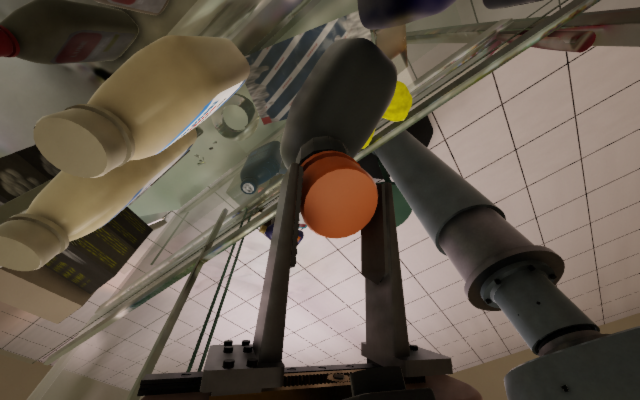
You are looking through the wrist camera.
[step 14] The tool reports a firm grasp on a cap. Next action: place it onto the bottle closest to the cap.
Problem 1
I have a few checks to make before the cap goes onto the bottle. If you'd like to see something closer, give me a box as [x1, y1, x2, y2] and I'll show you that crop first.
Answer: [260, 140, 380, 260]
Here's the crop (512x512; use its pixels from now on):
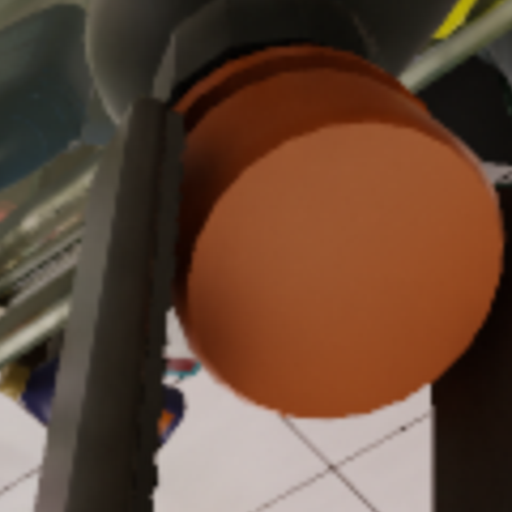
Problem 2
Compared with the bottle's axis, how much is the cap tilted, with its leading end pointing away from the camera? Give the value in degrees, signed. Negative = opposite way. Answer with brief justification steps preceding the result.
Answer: Leading end at (292, 199)
20 mm back along its center line: (330, 253)
If it were straight, that would be at (304, 274)
The difference has a component of 14.8 px towards the camera
At about 6.4 px/mm, that's 14.8 / 6.4 = 2.3 mm
Its tail end leans asin(2.3 / 20) = 7° that way, so its leading end points away from the camera
Answer: 7
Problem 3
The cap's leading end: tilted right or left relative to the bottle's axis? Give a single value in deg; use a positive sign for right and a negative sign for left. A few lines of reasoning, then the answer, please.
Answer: Leading end at (292, 199)
20 mm back along its center line: (330, 253)
If it were straight, that would be at (304, 274)
The difference has a component of 29.0 px right
At about 7.68 px/mm, that's 29.0 / 7.68 = 3.8 mm
Its tail end leans asin(3.8 / 20) = 11° that way, so its leading end points left
Answer: -11
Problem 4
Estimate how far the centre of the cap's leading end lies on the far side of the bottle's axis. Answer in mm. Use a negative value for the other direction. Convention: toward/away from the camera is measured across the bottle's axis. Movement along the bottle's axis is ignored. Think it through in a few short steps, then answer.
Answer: Leading end at (292, 199), bottle at (280, 164)
Gap along the axis ≈ 5.3 mm
Pushed straight on, it lands at (289, 182)
Its miss has a component of 19.7 px away from the camera
Scale that way ≈ 5.87 px/mm
Offset = 19.7 / 5.87 = 3.4 mm
Answer: 3.4
